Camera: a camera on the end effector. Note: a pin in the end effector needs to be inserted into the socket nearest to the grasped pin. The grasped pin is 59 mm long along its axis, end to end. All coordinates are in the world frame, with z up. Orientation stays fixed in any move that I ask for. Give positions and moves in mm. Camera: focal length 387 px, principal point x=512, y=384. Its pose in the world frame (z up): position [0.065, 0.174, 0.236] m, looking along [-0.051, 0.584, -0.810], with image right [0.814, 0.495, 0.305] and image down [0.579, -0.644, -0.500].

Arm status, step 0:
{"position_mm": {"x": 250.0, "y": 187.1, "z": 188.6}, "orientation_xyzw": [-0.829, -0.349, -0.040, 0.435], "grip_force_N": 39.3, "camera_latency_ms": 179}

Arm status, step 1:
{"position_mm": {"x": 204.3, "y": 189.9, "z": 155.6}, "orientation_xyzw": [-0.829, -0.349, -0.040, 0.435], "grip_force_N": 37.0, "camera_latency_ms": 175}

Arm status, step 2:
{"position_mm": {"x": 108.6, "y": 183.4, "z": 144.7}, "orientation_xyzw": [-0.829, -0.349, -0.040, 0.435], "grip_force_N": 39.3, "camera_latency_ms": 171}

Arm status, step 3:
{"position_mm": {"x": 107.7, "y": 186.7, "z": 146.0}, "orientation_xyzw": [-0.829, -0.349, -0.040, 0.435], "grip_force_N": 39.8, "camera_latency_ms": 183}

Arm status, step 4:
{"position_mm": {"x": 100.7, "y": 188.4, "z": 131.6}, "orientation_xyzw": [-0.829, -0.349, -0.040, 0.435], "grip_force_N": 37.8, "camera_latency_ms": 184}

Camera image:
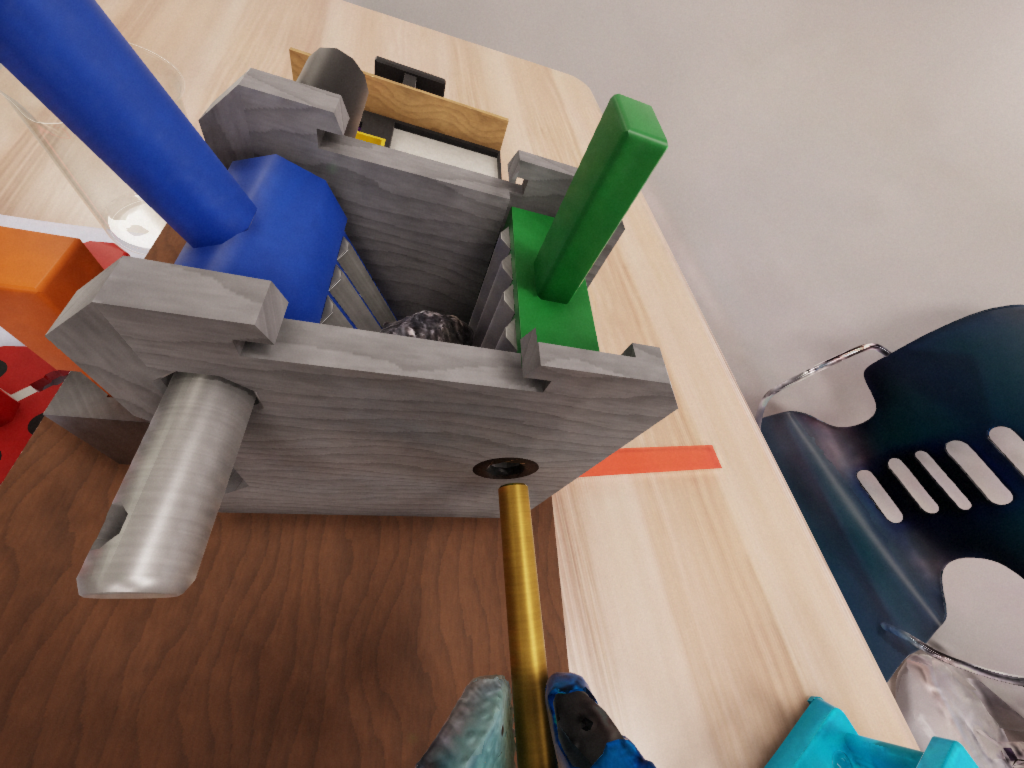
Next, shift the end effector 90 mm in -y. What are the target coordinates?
{"x": 100.7, "y": 98.4, "z": 131.6}

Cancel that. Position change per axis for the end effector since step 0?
{"x": -149.3, "y": 1.3, "z": -57.0}

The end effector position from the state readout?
{"x": 100.7, "y": 188.4, "z": 131.6}
